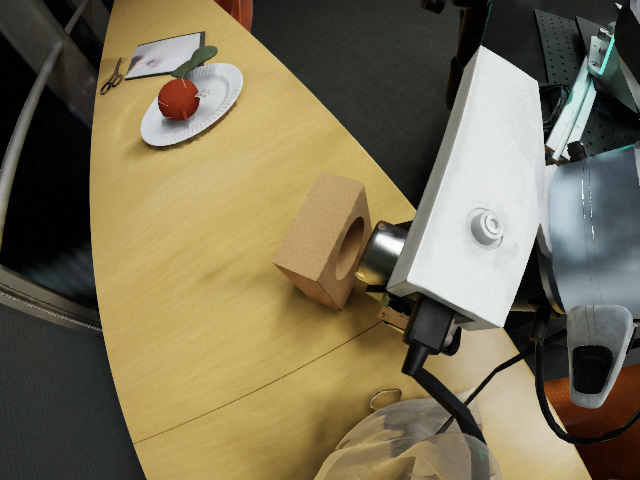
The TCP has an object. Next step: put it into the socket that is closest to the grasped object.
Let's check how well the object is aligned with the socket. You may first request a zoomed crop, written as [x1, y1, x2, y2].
[320, 170, 450, 300]
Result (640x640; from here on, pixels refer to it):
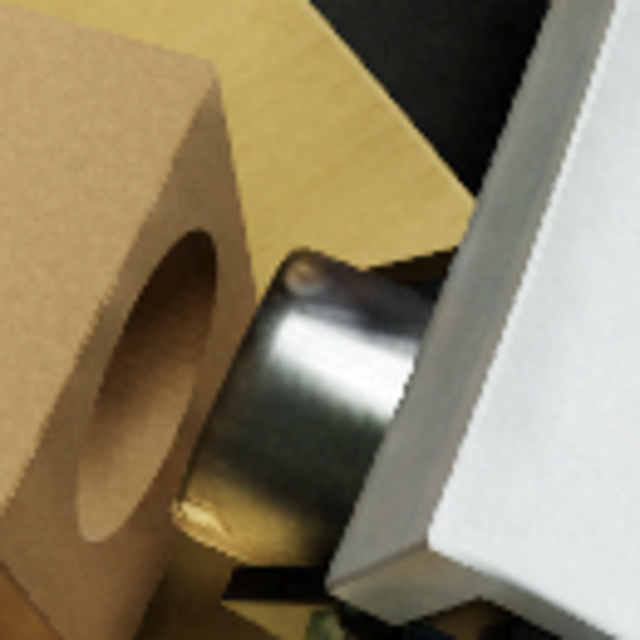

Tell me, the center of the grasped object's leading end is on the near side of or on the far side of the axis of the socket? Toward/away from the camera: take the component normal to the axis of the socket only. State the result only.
Far side

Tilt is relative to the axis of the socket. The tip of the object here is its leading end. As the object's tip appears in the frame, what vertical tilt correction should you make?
Tip tilted down

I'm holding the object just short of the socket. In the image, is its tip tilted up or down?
Up

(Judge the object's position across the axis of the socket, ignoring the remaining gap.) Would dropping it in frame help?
Yes

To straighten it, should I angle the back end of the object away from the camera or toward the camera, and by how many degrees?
Toward the camera, 10 degrees

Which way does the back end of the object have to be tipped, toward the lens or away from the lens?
Toward the lens

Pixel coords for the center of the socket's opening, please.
x=151, y=387

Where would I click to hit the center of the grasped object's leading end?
x=230, y=381

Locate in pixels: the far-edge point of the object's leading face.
x=237, y=383

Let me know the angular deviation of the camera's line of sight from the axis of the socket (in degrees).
75

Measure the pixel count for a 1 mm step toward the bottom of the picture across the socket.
5.6

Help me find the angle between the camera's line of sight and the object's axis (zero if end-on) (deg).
87

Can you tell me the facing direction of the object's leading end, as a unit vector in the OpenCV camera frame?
[-0.89, -0.41, 0.19]

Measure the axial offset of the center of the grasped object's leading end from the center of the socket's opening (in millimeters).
10.9

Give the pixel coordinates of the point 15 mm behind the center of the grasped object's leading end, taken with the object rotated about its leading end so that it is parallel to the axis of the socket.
x=305, y=409

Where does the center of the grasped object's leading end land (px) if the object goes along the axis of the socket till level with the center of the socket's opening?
x=176, y=362
